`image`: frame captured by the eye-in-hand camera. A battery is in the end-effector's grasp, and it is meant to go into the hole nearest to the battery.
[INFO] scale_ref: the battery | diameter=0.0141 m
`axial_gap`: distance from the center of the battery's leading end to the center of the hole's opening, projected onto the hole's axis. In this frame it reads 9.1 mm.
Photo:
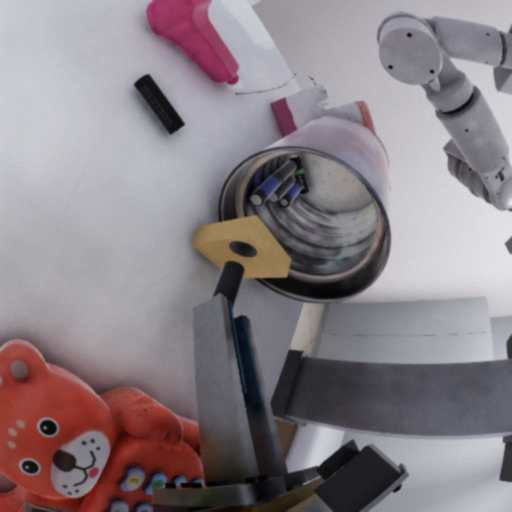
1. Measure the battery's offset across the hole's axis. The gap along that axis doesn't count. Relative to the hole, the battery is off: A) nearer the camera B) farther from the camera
B
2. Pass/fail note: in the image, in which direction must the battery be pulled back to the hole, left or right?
Right
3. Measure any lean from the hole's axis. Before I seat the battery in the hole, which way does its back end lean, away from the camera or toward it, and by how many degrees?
Toward the camera, by 8 degrees.
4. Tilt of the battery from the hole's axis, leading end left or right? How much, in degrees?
0 deg
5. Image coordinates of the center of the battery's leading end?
(234, 265)
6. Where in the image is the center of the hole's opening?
(243, 249)
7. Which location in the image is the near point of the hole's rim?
(245, 243)
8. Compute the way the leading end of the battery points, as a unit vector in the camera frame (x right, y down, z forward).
[0.23, -0.77, 0.59]
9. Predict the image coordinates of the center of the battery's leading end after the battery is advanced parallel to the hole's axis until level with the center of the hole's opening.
(238, 253)
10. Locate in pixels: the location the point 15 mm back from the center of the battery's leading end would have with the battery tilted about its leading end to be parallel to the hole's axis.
(227, 286)
